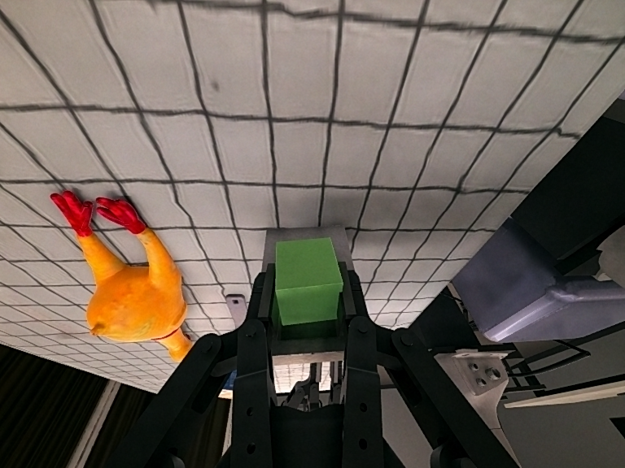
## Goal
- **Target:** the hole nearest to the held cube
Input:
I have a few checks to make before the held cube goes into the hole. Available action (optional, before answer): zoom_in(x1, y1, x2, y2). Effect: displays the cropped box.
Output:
zoom_in(250, 240, 370, 360)
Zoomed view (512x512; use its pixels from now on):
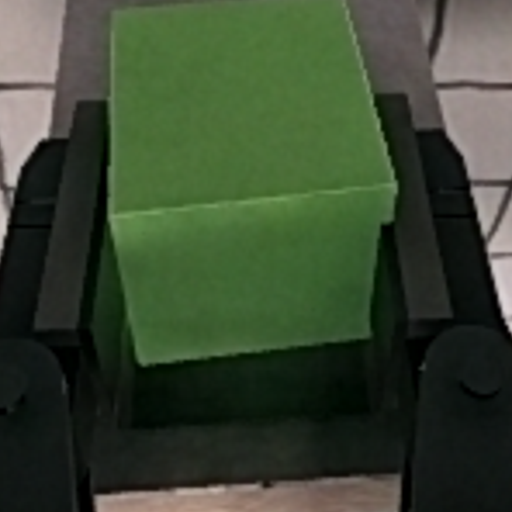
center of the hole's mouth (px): [244, 288]
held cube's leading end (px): [246, 242]
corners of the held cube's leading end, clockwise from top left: [135, 161], [333, 141], [377, 338], [138, 367]
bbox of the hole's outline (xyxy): [117, 171, 382, 431]
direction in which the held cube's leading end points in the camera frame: [0.01, 0.77, 0.64]
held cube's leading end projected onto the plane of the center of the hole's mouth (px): [247, 261]
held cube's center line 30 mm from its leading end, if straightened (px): [239, 134]
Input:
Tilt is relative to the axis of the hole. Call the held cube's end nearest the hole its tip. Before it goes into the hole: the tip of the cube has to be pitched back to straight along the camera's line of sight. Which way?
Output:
Away from the lens
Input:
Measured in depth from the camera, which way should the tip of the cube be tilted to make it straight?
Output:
Away from the camera
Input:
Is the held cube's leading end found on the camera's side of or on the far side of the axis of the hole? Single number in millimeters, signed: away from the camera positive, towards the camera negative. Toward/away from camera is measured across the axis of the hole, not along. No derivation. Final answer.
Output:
+4.4
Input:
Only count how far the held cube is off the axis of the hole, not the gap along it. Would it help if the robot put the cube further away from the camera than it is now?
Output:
No
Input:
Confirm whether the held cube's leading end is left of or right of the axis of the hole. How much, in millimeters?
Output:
right, 0.8 mm
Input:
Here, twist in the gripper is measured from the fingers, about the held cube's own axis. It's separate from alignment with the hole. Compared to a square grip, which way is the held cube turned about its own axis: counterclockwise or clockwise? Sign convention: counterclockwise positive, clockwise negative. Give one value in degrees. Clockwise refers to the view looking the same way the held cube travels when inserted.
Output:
+6
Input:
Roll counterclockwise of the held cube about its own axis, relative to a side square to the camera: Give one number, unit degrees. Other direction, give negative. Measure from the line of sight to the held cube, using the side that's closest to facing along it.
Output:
+4
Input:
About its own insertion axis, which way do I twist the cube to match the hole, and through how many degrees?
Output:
Clockwise, through 3 degrees.
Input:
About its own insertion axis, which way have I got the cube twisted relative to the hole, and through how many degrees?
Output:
Counterclockwise, through 3 degrees.
